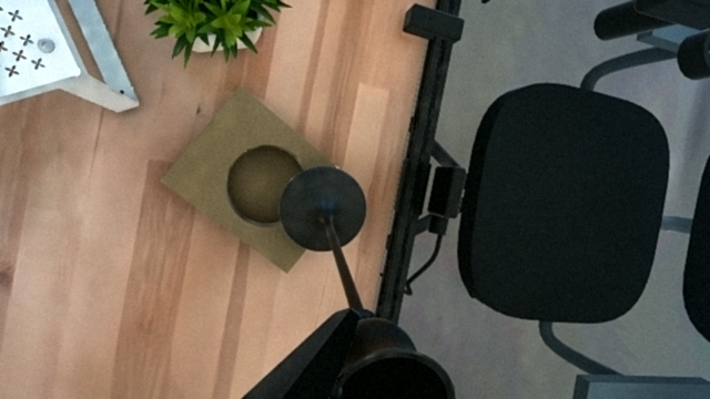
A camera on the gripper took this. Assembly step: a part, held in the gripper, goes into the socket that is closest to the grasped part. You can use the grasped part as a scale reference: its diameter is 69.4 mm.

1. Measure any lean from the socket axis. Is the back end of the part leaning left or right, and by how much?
Left, 6°
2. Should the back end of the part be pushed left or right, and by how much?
Right, 6°
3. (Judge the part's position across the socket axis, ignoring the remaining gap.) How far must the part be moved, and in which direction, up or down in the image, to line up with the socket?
16.9 mm up
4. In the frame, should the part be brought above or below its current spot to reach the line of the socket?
Above
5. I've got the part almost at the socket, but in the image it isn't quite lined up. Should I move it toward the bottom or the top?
top
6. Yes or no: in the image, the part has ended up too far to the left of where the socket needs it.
No
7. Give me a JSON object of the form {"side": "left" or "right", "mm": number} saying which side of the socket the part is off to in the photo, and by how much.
{"side": "right", "mm": 40.5}
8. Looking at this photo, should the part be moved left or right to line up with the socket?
It should be moved left.
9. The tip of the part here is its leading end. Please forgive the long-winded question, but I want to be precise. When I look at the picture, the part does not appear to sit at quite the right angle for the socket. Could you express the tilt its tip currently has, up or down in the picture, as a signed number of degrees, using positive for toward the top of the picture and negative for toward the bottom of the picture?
+7°
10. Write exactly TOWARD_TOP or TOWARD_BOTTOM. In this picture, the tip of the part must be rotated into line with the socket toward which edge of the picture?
TOWARD_BOTTOM
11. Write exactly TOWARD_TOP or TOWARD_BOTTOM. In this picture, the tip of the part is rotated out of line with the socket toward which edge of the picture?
TOWARD_TOP
